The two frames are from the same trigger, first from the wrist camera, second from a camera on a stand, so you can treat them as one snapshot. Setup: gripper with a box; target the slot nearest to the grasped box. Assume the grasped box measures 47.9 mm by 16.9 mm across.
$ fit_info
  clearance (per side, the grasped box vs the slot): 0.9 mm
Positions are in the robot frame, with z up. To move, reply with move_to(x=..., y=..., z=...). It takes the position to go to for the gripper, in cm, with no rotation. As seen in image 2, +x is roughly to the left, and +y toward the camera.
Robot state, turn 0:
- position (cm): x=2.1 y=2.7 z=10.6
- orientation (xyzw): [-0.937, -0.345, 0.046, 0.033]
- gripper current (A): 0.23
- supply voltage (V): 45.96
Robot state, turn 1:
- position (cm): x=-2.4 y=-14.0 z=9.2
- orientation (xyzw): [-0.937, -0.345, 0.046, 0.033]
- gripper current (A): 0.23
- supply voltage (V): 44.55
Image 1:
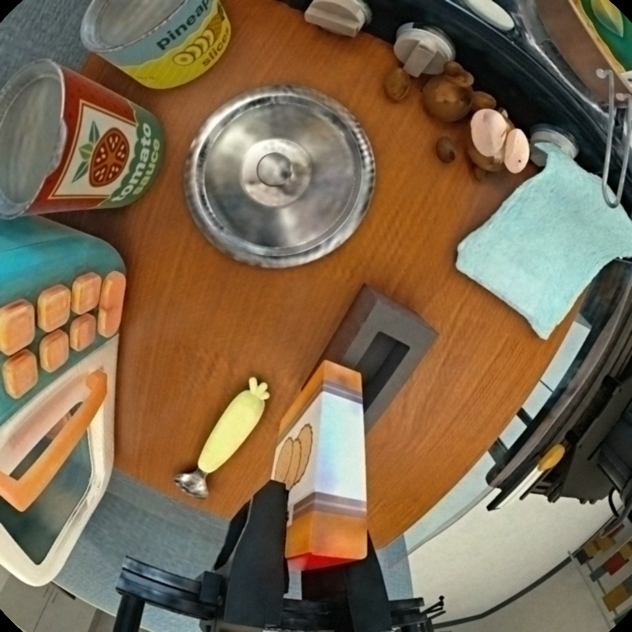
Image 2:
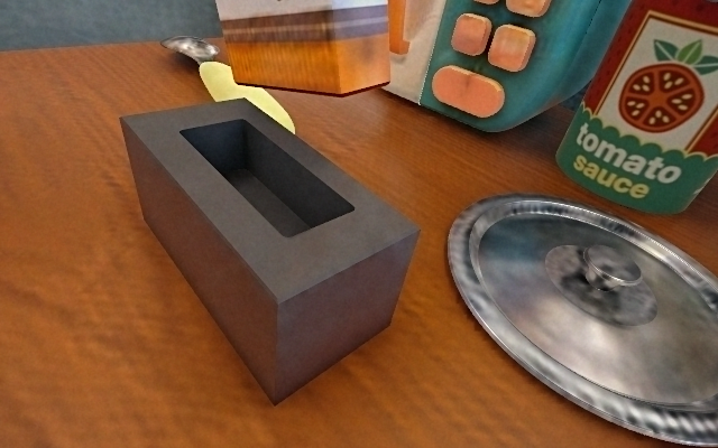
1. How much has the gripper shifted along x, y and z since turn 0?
x=-4.5 y=-16.7 z=-1.4
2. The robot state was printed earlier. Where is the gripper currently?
x=-2.4 y=-14.0 z=9.2
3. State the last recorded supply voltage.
44.55 V
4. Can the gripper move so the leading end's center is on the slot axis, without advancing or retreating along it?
move_to(x=-1.6, y=-11.7, z=9.2)
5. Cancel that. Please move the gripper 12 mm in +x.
move_to(x=-1.2, y=-14.0, z=9.2)
